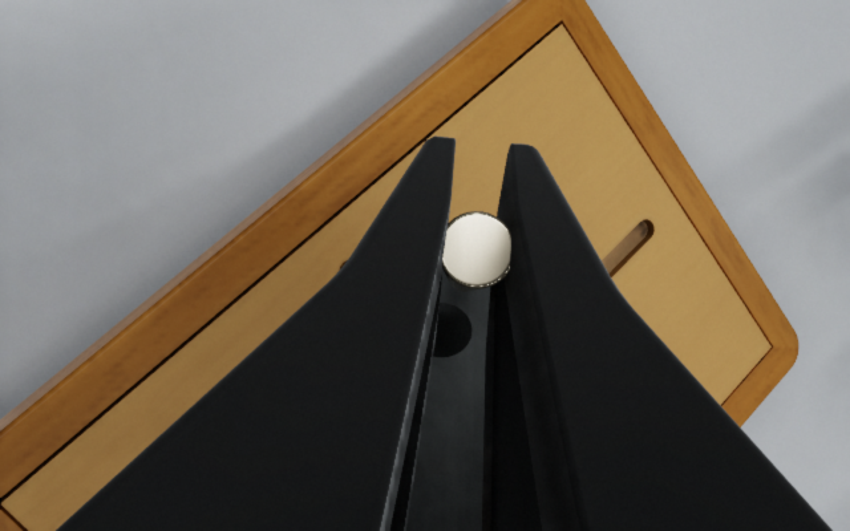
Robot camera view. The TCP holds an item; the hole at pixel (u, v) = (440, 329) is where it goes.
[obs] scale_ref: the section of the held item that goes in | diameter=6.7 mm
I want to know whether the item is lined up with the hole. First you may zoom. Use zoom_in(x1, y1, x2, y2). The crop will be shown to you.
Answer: zoom_in(280, 100, 600, 420)
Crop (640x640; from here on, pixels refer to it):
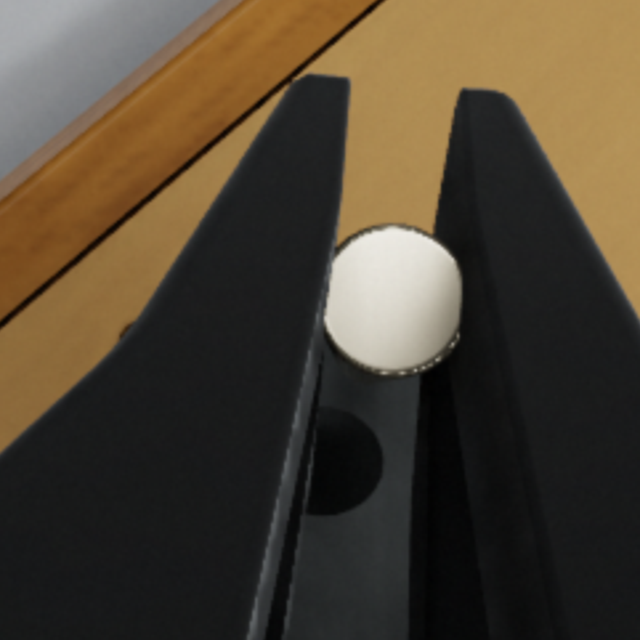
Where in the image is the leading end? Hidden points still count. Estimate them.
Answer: (368, 350)
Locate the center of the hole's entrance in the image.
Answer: (321, 460)
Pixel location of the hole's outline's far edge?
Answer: (324, 406)
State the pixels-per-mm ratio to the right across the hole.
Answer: 13.7
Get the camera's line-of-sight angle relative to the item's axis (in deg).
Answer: 4 degrees
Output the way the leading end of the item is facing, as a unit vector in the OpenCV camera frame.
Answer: [0.02, 0.07, 1.00]
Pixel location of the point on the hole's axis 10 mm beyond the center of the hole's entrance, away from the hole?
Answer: (324, 388)
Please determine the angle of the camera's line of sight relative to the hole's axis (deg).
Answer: 29 degrees
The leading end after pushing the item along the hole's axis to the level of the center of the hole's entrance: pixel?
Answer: (366, 375)
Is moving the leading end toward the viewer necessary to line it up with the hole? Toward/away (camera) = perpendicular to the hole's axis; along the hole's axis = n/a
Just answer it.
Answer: Yes
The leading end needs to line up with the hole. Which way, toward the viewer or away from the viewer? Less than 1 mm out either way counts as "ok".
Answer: Toward
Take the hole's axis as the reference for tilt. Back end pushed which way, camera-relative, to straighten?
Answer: Away from the camera.
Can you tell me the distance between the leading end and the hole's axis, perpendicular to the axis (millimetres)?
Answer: 8.1 mm
